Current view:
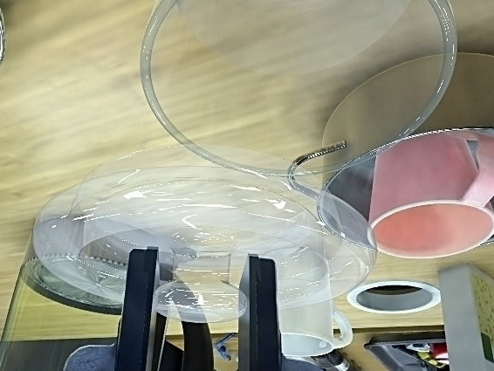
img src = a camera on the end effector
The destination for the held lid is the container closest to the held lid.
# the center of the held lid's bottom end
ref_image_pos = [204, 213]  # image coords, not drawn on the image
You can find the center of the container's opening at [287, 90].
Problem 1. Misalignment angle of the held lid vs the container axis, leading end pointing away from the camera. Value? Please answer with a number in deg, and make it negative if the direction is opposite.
-6
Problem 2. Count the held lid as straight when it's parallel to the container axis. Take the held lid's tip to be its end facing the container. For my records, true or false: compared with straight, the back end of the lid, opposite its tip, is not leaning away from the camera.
False
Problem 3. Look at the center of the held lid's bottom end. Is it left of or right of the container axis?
left
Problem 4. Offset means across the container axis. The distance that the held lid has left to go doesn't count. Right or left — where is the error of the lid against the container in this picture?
Left
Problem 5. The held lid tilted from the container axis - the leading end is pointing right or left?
left
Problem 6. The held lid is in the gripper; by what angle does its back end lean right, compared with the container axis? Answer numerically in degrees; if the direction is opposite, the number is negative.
3
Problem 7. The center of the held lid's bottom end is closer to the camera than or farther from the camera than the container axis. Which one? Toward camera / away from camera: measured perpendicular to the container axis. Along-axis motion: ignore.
farther
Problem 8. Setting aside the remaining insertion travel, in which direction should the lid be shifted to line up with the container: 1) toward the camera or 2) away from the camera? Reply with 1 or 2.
1
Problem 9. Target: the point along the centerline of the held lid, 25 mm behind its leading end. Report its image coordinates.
[199, 299]
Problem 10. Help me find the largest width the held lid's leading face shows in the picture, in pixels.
258 px
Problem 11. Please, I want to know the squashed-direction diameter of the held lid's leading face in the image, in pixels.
114 px
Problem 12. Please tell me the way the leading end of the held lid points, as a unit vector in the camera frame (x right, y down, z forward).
[0.06, -0.93, 0.35]
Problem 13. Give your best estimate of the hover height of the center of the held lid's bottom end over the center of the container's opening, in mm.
36.2 mm
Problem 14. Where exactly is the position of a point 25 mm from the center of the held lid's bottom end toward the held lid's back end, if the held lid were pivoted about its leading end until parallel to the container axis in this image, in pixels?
[194, 295]
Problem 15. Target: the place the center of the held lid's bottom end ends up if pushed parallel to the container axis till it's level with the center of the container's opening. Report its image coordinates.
[216, 115]
